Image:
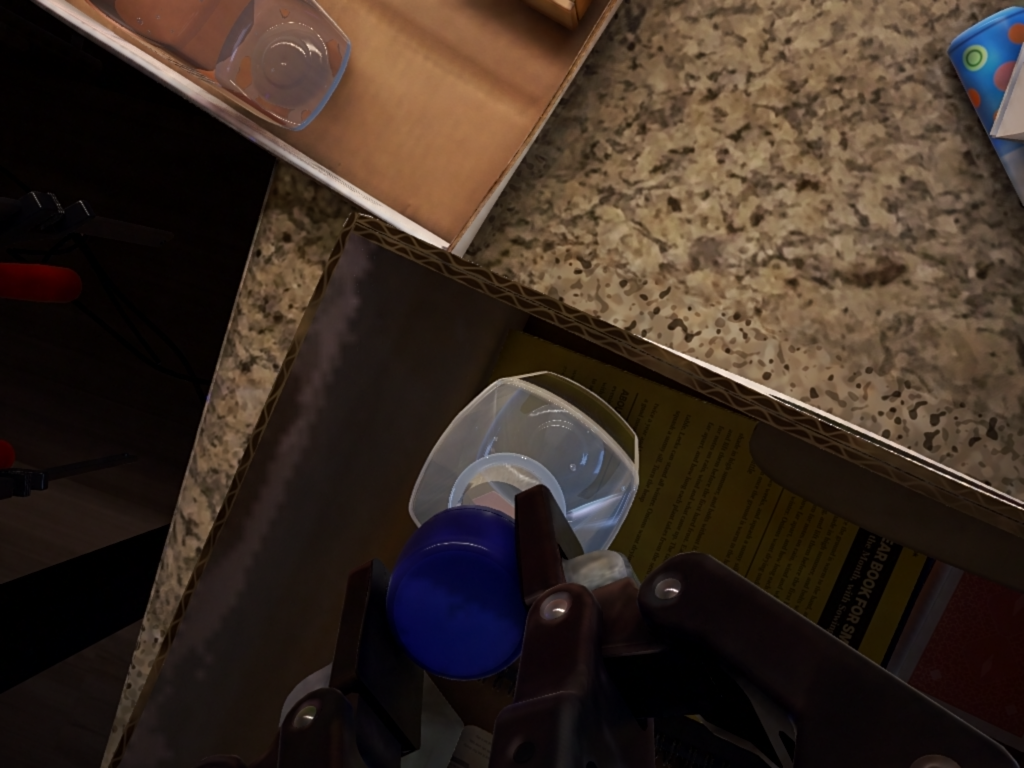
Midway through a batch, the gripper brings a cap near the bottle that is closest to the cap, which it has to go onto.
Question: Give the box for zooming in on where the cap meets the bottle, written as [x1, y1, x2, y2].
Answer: [410, 420, 660, 670]
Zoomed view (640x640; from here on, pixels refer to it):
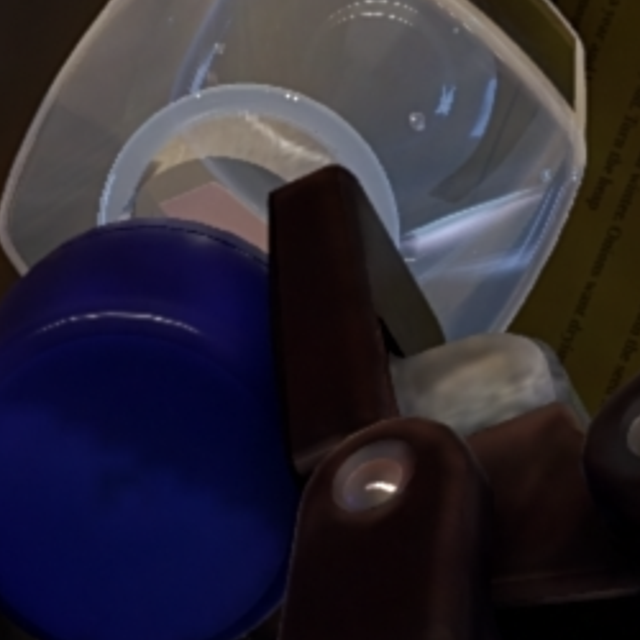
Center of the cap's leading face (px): (163, 384)

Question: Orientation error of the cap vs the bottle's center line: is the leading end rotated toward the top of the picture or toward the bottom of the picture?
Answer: Up

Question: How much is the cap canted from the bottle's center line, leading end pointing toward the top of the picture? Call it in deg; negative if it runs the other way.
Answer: +7

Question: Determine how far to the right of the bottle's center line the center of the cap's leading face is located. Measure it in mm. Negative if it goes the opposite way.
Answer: +1.0

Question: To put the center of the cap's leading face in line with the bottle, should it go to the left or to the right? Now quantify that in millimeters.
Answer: 1.0 mm left
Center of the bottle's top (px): (218, 271)

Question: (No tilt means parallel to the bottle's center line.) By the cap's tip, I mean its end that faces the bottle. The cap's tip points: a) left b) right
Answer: a

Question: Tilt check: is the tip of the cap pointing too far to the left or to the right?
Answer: left
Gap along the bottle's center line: 33.6 mm
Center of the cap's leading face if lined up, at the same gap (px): (152, 351)

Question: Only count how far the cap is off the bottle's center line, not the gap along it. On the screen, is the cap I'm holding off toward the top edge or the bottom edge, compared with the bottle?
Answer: bottom

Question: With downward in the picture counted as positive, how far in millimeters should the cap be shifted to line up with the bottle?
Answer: -2.8 mm
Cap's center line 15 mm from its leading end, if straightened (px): (126, 433)
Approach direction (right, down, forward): [0.15, -0.03, 0.99]
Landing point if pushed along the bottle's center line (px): (228, 298)
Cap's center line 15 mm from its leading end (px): (138, 457)
